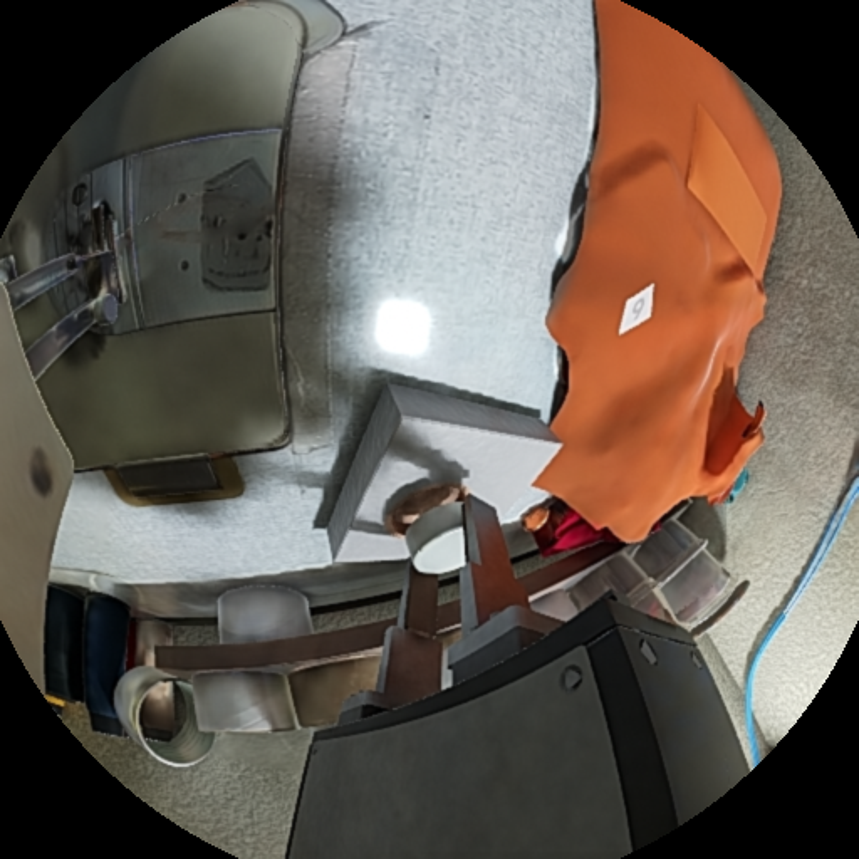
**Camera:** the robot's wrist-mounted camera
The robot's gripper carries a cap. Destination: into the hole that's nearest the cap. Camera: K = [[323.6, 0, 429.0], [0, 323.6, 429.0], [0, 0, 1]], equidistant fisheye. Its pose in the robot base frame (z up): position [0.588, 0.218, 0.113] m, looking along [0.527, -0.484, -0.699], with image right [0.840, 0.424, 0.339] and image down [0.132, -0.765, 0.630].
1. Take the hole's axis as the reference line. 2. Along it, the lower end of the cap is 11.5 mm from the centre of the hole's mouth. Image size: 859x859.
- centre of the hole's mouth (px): (430,513)
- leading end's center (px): (443,527)
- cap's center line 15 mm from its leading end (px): (454,550)
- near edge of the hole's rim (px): (420,492)
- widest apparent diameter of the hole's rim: 80 px
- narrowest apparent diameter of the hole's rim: 41 px
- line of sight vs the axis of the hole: 59°
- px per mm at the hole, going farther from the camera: 1.0
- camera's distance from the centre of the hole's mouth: 17.5 cm
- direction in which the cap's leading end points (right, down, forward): [-0.32, -0.59, 0.74]
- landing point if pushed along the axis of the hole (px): (435,509)
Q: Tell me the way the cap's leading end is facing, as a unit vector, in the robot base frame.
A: [0.04, -0.04, -1.00]
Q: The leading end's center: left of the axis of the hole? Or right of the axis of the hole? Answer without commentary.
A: right
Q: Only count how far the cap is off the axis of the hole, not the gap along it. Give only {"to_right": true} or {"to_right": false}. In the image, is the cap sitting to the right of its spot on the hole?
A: {"to_right": true}
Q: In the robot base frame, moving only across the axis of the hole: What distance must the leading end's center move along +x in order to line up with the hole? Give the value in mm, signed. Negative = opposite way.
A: -1.7
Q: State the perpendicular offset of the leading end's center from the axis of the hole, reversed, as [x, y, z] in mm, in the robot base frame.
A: [-1.7, -3.3, 0.0]
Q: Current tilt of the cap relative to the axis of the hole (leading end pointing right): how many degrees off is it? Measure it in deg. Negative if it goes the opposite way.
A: 0
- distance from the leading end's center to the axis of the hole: 3.7 mm
